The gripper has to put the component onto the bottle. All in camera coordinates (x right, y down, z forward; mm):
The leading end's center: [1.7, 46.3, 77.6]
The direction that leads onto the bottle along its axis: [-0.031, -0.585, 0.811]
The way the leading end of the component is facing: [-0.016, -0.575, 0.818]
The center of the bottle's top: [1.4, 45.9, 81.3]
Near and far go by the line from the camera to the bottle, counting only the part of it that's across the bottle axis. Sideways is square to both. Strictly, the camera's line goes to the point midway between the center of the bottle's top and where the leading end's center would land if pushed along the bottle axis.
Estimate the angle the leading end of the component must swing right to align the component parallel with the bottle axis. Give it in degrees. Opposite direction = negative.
-1

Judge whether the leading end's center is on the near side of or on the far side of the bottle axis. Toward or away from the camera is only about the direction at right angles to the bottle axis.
Near side

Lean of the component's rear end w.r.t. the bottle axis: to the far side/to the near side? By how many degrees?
Near side, 1°
